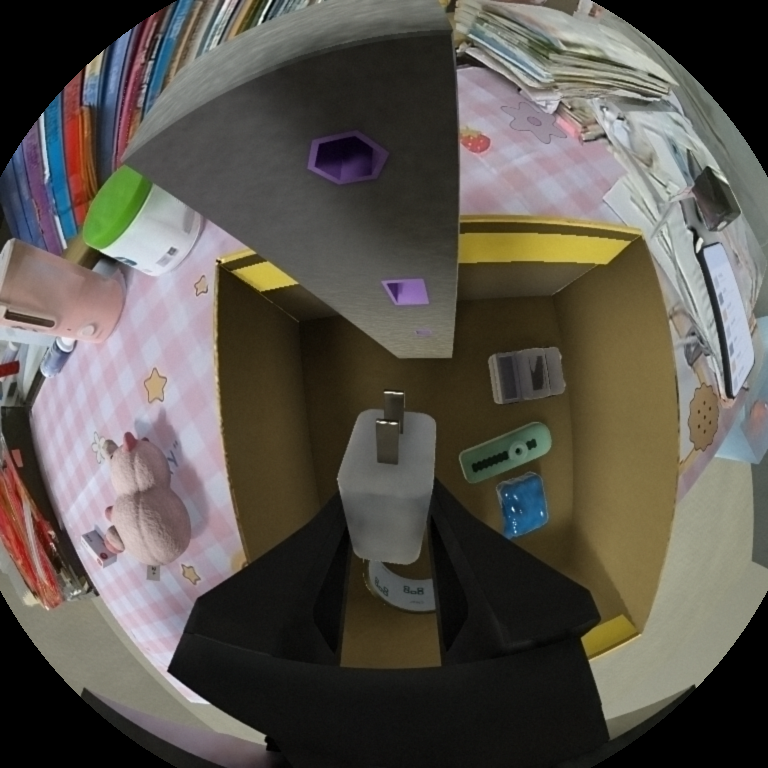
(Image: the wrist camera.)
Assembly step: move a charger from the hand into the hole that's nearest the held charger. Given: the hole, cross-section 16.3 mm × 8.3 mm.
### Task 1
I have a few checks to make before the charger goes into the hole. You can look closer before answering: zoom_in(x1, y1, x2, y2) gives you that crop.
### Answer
zoom_in(190, 220, 630, 660)
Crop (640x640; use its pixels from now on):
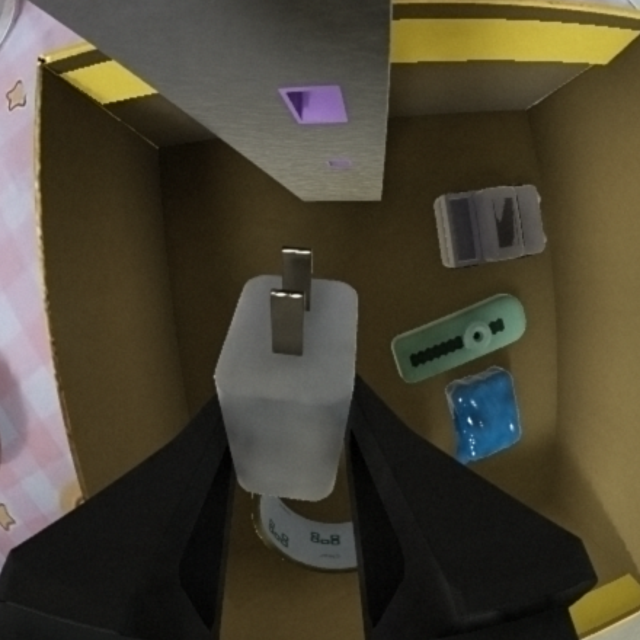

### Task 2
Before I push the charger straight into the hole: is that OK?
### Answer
No. Swing the charger's back end 36.8° to the near side, pivoting on its leading end. Turn it 3.0° counterclockwise, as seen from its back end. Shift the charger 4.2 mm right and 2.7 mm to the near side. Then guide it straight in.

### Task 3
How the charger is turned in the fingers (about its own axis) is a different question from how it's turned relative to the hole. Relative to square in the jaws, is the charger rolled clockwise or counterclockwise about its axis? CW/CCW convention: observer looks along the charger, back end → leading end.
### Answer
counterclockwise

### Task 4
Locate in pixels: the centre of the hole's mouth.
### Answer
[316, 106]

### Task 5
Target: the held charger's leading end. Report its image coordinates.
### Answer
[292, 268]

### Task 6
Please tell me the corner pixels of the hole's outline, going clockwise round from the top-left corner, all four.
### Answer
[285, 92], [334, 89], [342, 119], [301, 120]

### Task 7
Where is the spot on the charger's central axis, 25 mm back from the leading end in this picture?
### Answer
[292, 357]

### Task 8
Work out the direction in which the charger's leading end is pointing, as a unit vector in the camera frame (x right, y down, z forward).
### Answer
[-0.01, -0.82, -0.57]

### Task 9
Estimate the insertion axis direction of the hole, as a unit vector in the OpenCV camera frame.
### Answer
[0.01, -1.00, 0.04]

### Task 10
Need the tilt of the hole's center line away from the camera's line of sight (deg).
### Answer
70.5°

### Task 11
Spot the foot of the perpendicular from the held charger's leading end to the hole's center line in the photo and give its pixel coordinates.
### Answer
[316, 269]

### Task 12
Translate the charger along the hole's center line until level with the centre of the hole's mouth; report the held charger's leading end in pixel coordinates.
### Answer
[294, 111]
